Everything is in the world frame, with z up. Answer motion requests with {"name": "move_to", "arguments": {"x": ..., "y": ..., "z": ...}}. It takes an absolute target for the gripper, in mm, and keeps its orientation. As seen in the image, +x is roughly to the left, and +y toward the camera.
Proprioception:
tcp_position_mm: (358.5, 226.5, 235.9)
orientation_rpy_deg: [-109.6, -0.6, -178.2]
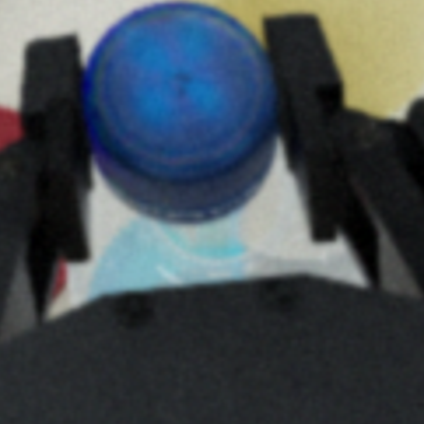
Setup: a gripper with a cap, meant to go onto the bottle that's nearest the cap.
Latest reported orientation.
[-109.6, -0.6, -178.2]
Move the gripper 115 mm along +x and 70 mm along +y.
{"name": "move_to", "arguments": {"x": 473.5, "y": 296.5, "z": 235.9}}
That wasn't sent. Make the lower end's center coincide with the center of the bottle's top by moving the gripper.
{"name": "move_to", "arguments": {"x": 353.2, "y": 219.7, "z": 212.7}}
